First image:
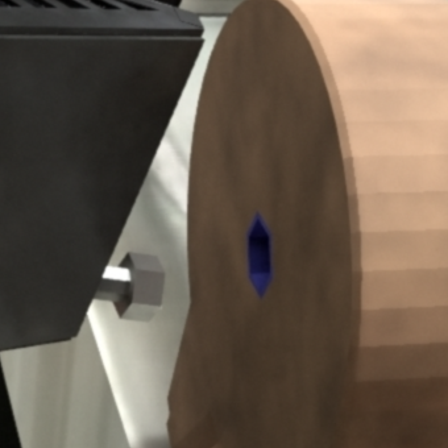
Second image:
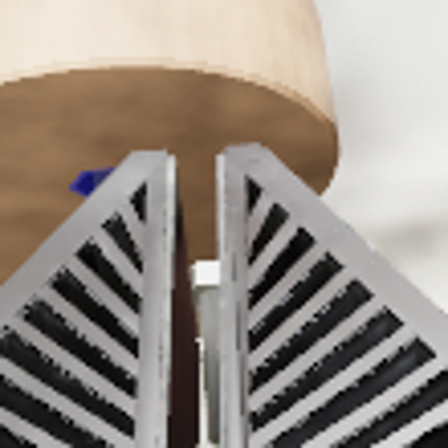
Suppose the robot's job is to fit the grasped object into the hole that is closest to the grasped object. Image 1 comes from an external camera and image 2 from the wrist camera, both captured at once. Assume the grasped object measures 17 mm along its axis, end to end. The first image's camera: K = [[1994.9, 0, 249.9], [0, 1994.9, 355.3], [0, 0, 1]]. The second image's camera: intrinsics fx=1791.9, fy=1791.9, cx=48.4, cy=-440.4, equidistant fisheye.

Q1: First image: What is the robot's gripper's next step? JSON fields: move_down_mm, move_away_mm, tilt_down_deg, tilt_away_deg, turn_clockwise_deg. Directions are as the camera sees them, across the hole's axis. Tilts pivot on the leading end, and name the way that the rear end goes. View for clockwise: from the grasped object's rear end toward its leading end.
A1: {"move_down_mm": -2.4, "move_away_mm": 8.9, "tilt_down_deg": 9, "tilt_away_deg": 6, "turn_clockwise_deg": 0}
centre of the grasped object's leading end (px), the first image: x=152, y=289
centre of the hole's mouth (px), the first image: x=259, y=255
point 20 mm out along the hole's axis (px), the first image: x=22, y=264
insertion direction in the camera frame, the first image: [0.95, -0.05, 0.31]
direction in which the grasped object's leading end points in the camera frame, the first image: [0.91, 0.11, 0.40]
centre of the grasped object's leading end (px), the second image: x=211, y=276
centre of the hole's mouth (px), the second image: x=107, y=184
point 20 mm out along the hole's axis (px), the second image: x=119, y=382
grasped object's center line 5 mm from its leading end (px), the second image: x=215, y=322
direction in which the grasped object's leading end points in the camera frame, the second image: [-0.01, -0.52, 0.85]
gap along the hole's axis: 11.7 mm
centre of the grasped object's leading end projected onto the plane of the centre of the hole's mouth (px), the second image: x=200, y=161
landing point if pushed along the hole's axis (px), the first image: x=296, y=283
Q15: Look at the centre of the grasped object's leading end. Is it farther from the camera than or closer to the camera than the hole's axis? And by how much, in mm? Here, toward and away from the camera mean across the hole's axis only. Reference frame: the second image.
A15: closer, 3.1 mm
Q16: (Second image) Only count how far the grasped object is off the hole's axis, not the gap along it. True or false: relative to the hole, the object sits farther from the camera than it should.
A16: False
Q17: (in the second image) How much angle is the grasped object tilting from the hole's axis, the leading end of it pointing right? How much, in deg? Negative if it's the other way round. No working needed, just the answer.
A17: 1
